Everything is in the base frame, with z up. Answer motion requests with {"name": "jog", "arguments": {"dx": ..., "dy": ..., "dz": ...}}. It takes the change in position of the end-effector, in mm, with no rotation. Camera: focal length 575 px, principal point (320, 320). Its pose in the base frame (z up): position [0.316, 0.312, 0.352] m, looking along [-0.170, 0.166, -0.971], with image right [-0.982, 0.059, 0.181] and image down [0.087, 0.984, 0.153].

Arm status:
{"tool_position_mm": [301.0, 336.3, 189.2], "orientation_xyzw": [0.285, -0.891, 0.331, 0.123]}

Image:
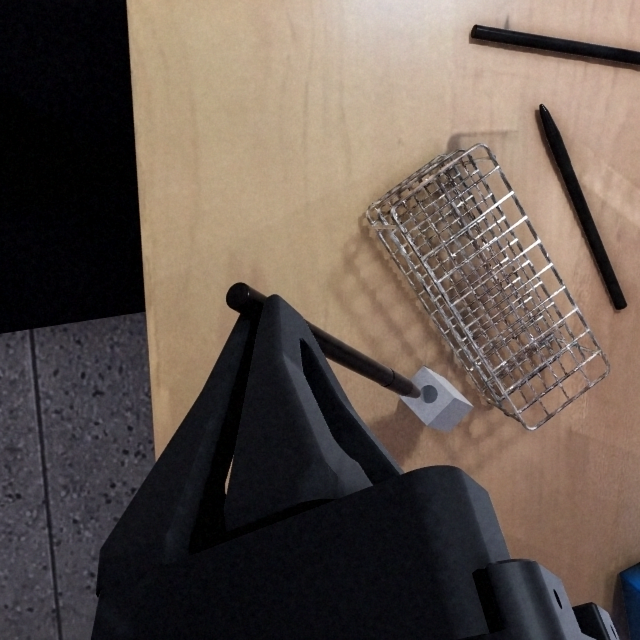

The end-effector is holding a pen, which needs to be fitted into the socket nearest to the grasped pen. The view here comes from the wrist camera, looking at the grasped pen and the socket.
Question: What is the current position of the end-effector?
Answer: [301.0, 336.3, 189.2]
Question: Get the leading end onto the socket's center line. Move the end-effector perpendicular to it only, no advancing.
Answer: {"name": "jog", "arguments": {"dx": 2.2, "dy": -3.3, "dz": -3.6}}
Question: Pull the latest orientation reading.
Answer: [0.285, -0.891, 0.331, 0.123]
